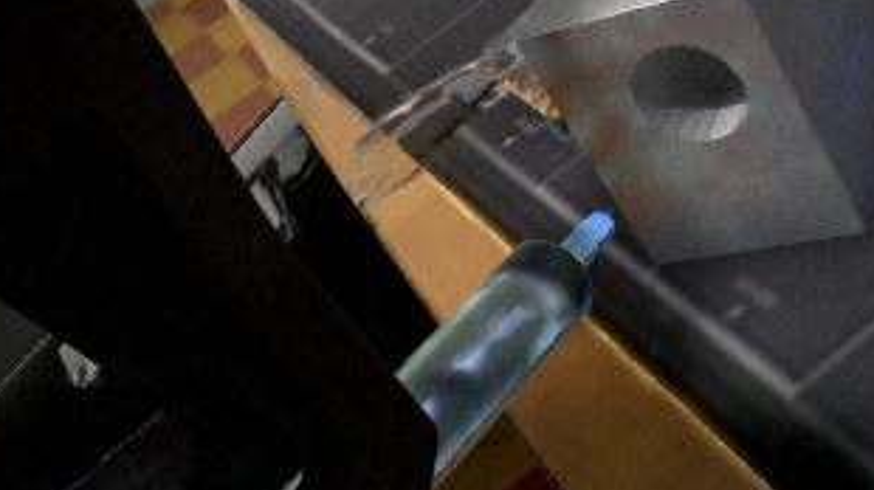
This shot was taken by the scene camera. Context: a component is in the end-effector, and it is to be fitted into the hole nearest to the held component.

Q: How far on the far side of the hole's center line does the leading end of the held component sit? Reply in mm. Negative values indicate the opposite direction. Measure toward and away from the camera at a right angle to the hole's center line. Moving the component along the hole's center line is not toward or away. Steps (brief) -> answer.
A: Leading end at (603, 222), hole at (688, 94)
Gap along the axis ≈ 17.8 mm
Pushed straight in, it lands at (645, 129)
Its miss has a component of 50.1 px away from the camera
Scale that way ≈ 5.64 px/mm
Offset = 50.1 / 5.64 = 8.9 mm
Answer: 8.9
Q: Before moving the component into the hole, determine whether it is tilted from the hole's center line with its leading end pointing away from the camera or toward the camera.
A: away
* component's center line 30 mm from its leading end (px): (468, 370)
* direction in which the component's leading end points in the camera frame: [0.52, -0.51, 0.69]
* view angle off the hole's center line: 43°
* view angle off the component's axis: 47°
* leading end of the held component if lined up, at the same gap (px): (648, 187)
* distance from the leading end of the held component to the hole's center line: 9.4 mm
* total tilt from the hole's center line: 13°
